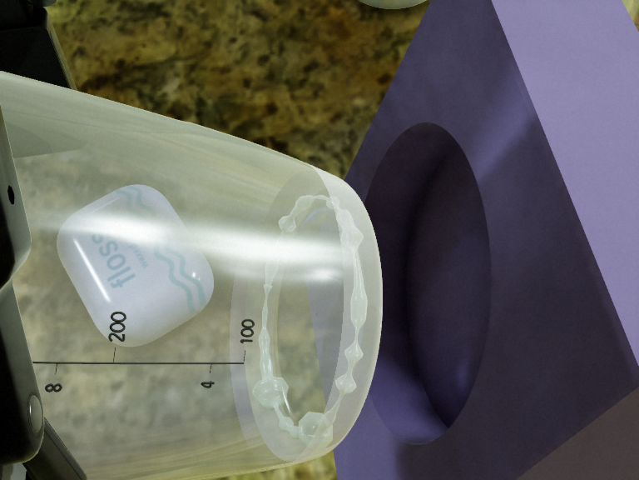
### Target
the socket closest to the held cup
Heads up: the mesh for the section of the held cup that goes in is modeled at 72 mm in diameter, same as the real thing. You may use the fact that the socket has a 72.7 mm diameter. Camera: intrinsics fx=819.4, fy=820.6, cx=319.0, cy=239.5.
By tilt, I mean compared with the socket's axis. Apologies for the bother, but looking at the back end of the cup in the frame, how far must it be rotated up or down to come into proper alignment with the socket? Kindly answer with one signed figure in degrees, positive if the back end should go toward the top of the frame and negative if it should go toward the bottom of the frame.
-3°

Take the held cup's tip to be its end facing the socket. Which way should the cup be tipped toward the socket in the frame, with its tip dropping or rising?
rising

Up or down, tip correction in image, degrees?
Up 3°

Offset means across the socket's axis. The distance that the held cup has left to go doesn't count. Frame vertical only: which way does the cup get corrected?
Toward the top

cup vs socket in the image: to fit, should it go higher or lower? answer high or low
high

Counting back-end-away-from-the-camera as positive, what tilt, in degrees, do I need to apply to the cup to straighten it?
6 degrees

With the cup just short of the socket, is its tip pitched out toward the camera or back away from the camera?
Back away from the camera

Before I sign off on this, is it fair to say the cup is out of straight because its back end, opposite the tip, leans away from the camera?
No

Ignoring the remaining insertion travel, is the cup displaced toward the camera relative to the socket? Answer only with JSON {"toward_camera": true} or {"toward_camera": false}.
{"toward_camera": false}

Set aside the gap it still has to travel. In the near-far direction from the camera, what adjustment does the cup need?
Move it nearer the camera.
